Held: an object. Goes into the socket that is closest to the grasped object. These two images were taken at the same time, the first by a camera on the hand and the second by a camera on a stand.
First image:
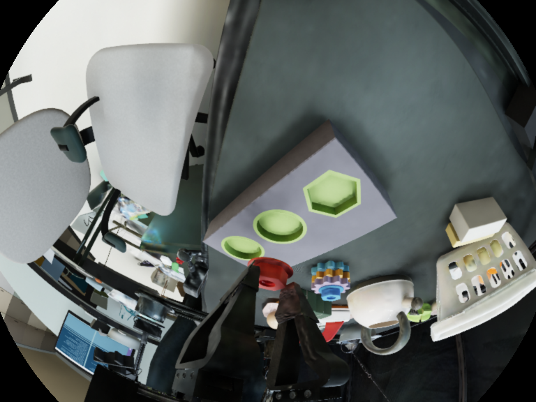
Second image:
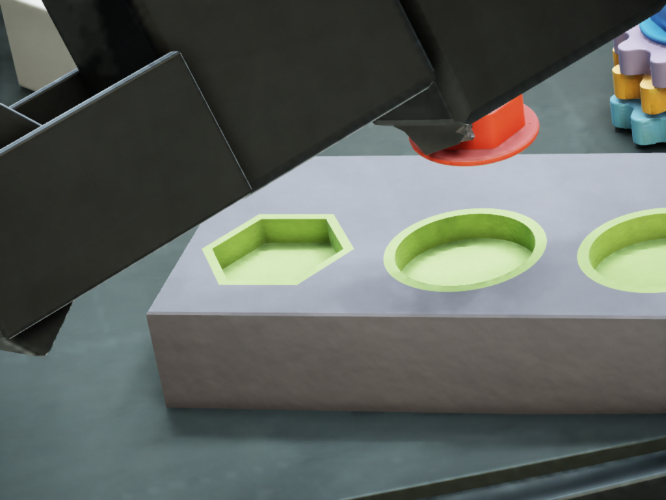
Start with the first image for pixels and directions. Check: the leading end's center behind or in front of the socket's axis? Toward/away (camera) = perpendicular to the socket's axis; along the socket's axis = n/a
behind
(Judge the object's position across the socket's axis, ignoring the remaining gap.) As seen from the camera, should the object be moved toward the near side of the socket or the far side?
near
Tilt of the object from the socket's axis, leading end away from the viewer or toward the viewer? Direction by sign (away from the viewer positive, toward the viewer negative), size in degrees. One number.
-1
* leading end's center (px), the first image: x=270, y=268
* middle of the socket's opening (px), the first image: x=279, y=228
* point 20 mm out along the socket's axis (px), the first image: x=277, y=248
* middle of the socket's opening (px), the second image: x=464, y=248
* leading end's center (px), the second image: x=474, y=134
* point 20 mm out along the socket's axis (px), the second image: x=455, y=184
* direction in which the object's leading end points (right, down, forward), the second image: [0.12, 0.84, 0.53]
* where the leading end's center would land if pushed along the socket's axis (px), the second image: x=490, y=245
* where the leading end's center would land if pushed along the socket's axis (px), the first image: x=275, y=232
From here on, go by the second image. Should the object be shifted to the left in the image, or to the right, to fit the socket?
It should be shifted to the left.
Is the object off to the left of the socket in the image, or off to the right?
It's off to the right.
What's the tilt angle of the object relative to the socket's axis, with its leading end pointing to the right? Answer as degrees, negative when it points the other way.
-2
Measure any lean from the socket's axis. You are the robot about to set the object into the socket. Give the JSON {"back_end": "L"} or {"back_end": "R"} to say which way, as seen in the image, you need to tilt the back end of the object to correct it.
{"back_end": "L"}
